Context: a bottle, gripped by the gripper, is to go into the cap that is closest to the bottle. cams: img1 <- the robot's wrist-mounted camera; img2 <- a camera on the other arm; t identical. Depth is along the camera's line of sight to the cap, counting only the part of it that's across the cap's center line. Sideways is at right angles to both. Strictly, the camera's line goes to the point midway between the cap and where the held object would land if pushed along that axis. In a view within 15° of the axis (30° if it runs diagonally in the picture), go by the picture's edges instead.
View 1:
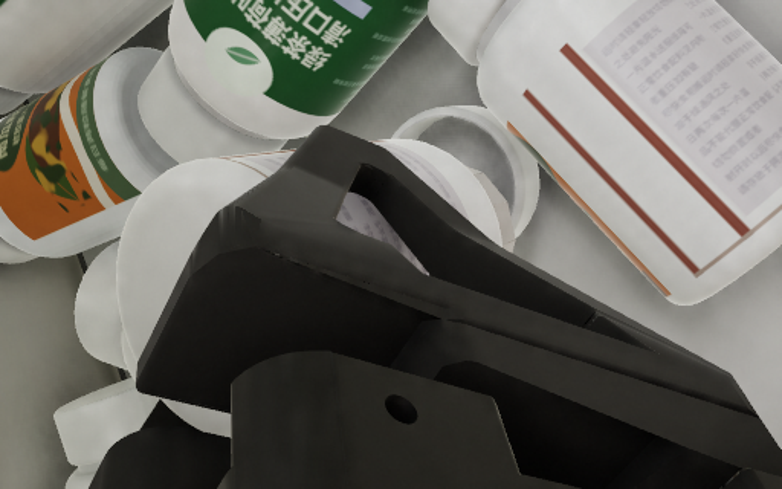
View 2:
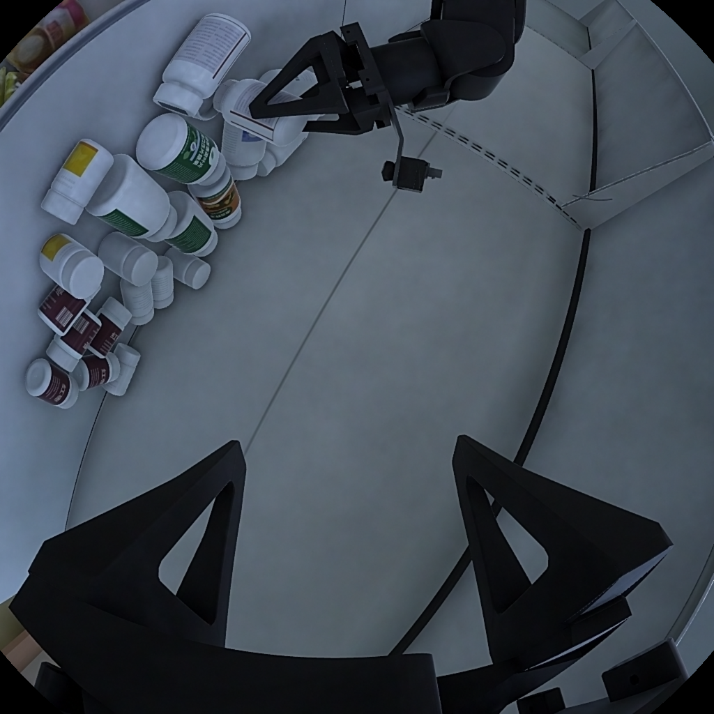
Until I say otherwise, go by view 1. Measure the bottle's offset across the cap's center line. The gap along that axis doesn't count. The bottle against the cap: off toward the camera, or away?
toward the camera
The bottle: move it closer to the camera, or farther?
Farther
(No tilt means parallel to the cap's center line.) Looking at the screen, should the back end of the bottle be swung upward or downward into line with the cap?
downward
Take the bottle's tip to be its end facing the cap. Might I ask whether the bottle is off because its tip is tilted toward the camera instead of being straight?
Yes
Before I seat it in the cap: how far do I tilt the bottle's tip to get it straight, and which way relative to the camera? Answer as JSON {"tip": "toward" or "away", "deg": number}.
{"tip": "away", "deg": 4}
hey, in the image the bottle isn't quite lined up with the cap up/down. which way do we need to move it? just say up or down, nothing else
up
